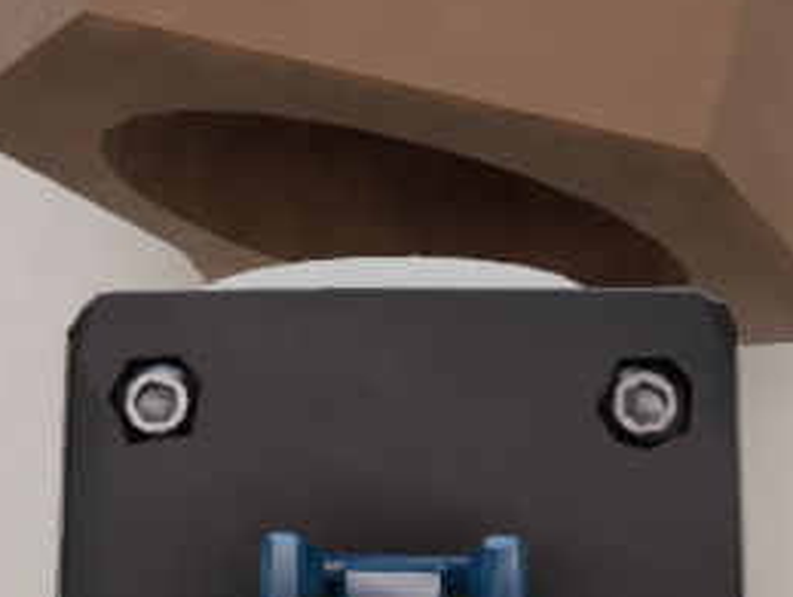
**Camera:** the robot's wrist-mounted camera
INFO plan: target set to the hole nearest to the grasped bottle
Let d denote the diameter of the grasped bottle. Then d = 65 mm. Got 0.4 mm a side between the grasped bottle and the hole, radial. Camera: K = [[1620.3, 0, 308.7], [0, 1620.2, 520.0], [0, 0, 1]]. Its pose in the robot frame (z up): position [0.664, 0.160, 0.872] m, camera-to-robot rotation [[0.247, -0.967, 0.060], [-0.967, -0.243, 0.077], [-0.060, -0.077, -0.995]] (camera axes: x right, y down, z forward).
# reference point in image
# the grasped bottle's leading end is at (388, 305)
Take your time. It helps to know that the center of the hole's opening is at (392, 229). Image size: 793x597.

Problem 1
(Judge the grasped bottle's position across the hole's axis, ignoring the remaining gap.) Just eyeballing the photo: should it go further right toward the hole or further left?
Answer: It should go further left.
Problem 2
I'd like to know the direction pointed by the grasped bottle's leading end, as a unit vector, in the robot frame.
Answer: [0.97, 0.25, -0.01]
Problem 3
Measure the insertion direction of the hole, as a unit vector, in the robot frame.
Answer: [1.00, 0.00, 0.00]
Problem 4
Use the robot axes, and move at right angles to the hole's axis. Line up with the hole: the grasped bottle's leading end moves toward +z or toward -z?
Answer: +z
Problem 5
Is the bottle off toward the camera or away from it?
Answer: away
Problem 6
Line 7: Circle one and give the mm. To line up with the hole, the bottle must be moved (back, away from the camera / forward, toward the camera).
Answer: Forward, toward the camera, 10.5 mm
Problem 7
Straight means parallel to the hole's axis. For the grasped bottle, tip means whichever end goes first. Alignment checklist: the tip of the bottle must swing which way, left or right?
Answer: right
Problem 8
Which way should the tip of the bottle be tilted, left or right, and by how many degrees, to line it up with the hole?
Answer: Right, 14 degrees
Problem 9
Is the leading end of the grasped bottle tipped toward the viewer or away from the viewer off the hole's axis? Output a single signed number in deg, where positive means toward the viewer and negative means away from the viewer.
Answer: -1
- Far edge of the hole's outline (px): (377, 290)
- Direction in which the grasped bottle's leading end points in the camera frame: [0.00, -1.00, 0.08]
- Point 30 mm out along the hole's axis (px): (324, 492)
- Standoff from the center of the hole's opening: 6.1 mm
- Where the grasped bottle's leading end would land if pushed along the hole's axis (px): (401, 254)
